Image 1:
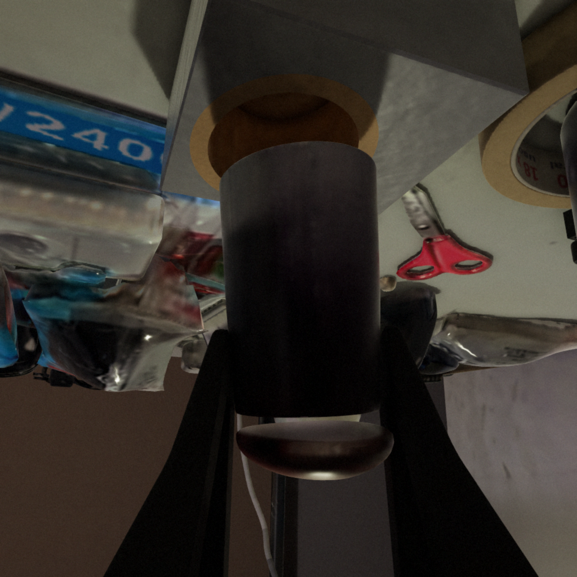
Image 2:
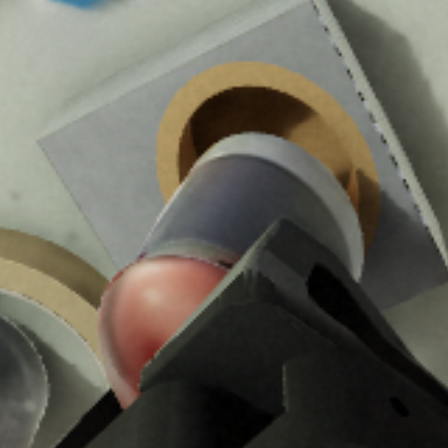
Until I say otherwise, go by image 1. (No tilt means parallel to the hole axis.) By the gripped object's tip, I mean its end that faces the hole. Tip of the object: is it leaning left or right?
Left.
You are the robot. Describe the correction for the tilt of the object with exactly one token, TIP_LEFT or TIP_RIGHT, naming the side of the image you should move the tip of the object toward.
TIP_RIGHT
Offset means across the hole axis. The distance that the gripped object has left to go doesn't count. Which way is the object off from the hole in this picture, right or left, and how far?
Right, 3.9 mm
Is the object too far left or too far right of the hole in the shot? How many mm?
Right, 3.9 mm
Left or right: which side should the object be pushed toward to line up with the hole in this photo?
left
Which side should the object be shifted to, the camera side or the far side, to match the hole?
The far side, 5.9 mm.
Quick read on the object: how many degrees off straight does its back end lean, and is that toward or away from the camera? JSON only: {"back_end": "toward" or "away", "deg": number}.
{"back_end": "away", "deg": 8.7}
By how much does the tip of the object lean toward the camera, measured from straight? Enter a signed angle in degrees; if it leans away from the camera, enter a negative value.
8.7°
